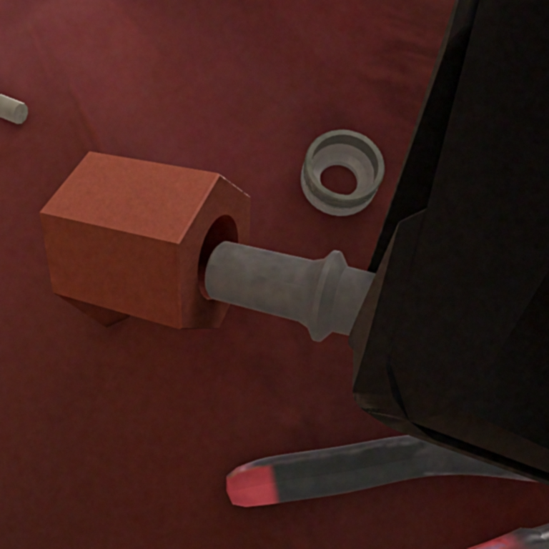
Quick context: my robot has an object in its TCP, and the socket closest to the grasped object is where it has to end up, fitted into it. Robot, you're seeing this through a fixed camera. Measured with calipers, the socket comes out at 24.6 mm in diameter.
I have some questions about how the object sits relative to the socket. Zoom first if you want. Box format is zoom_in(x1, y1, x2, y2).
zoom_in(100, 160, 390, 450)
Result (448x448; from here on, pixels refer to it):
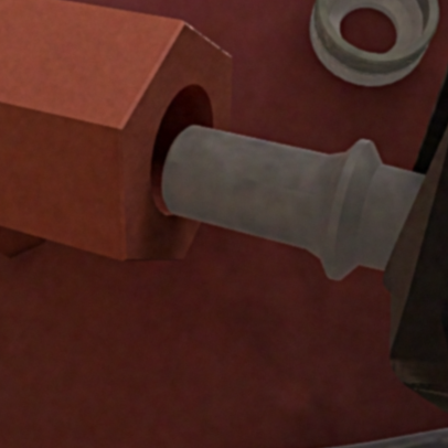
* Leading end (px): (181, 168)
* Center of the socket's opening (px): (184, 150)
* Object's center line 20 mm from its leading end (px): (285, 194)
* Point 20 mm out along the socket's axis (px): (285, 173)
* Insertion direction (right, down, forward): [-0.93, -0.22, 0.31]
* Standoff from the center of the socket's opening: 1.9 mm
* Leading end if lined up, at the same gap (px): (193, 152)
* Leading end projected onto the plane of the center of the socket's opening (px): (171, 166)
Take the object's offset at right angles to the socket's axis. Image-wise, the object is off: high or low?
Low
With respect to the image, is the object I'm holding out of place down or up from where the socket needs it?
down
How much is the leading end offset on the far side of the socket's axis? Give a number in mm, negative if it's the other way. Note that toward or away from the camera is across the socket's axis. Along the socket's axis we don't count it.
-3.7
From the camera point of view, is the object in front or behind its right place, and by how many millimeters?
In front, 3.7 mm
